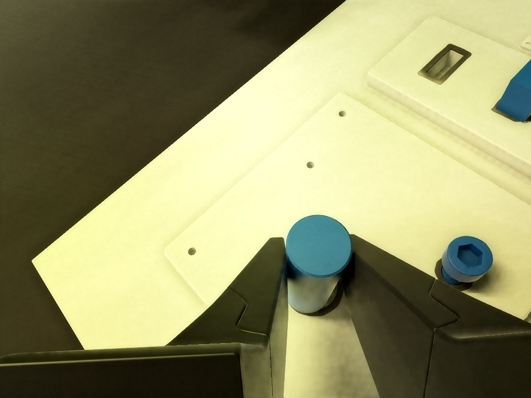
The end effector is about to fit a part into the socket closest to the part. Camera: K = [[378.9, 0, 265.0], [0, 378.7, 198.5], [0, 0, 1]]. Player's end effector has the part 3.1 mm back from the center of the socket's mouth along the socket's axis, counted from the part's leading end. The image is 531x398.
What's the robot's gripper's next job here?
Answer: Tilt the part's top 8° left, pivoting on its lower end. Shift the part 2.4 mm right and 2.2 mm up in the image. Then guide it straight in.
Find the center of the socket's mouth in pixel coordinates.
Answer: [313, 286]
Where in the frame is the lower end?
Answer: [306, 290]
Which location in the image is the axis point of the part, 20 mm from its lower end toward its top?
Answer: [310, 275]
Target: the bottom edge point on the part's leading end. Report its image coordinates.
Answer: [307, 313]
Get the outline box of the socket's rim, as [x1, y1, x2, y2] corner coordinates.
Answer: [290, 263, 337, 309]
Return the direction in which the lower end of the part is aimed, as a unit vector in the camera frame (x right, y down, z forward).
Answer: [0.03, 0.44, 0.90]
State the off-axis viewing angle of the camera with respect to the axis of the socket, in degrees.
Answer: 15
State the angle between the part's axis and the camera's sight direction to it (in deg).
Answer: 13
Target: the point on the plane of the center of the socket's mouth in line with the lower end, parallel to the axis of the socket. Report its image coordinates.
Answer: [307, 292]
